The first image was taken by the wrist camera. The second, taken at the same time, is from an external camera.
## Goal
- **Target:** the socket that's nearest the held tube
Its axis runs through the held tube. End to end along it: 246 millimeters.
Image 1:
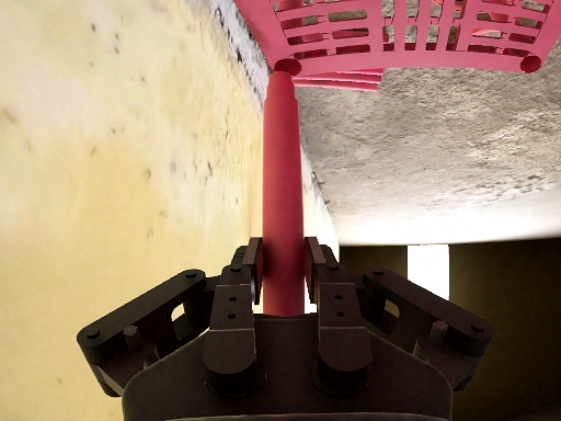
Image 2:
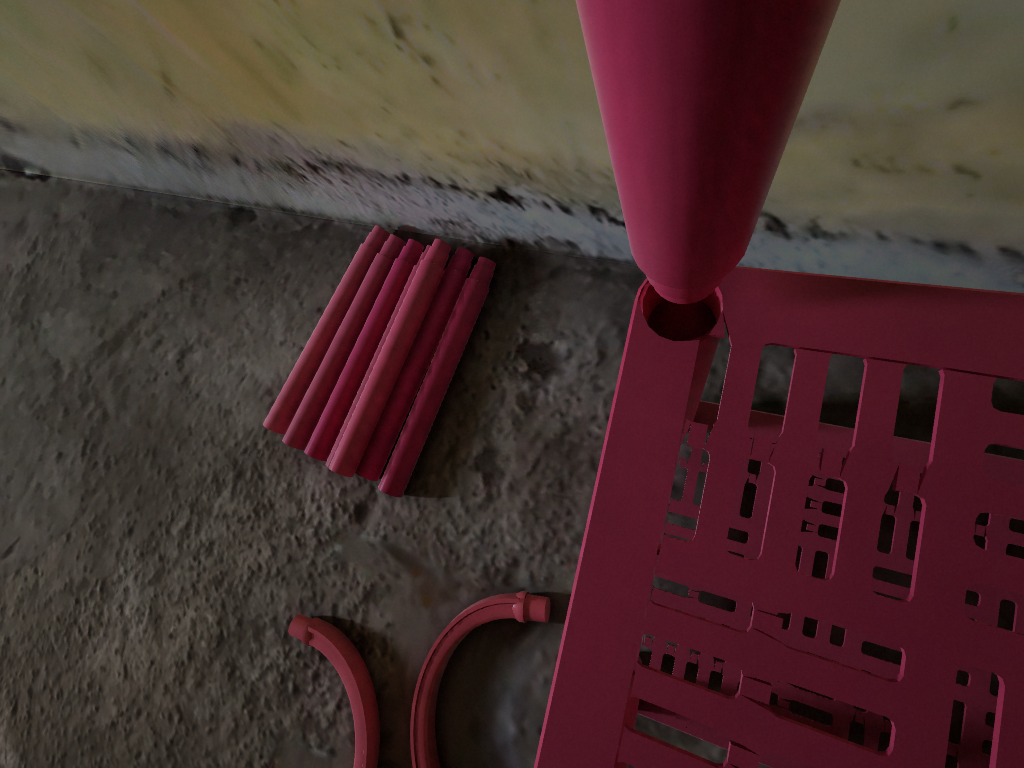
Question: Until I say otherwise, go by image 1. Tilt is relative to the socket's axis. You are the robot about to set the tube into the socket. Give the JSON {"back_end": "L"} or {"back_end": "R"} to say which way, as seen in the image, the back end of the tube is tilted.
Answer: {"back_end": "R"}

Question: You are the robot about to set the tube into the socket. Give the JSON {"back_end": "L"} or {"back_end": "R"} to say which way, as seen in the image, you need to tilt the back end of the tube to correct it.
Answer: {"back_end": "L"}

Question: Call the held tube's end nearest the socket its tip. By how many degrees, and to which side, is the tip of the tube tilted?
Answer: 3.3° to the left

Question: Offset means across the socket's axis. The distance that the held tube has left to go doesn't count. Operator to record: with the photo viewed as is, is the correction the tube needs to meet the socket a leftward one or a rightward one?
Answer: Rightward

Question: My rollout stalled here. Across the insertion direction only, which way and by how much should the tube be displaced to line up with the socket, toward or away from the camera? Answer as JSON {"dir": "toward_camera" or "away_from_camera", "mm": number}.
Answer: {"dir": "toward_camera", "mm": 2}

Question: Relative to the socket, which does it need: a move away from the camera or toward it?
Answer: toward

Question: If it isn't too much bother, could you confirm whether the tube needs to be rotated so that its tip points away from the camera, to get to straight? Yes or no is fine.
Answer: No

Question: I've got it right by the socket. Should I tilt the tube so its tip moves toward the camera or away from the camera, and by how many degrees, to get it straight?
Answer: Tip toward the camera, 2.0°

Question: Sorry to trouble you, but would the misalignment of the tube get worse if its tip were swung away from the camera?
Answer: Yes
